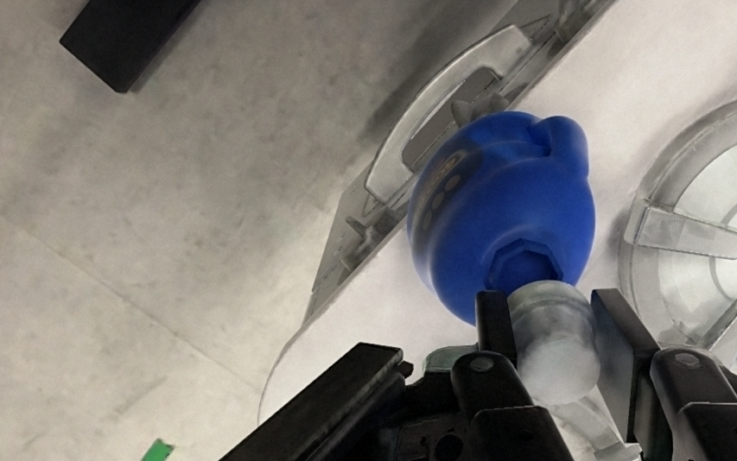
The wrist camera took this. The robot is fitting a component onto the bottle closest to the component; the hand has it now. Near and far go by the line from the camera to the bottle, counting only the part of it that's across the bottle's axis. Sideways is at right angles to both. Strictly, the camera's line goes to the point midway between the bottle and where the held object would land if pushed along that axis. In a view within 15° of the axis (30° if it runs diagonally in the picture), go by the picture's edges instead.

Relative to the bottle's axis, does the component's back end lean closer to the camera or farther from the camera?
Farther

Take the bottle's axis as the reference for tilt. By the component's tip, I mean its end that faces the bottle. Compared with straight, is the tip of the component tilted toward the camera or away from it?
The tip is tilted 5° toward the camera.

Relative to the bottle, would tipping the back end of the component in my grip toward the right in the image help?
Yes

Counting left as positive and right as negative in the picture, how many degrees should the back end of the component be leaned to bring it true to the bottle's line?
-7°

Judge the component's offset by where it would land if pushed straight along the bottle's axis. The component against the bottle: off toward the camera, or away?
away

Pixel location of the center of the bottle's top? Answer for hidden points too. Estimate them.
(527, 279)

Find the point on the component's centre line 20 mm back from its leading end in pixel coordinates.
(557, 364)

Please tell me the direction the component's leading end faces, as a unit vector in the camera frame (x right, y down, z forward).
[0.00, -0.47, 0.88]

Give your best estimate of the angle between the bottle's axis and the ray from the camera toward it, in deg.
22 degrees

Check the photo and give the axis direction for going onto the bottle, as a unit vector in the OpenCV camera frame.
[-0.06, -0.34, 0.94]

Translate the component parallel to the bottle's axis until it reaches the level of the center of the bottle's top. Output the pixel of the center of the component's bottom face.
(535, 307)
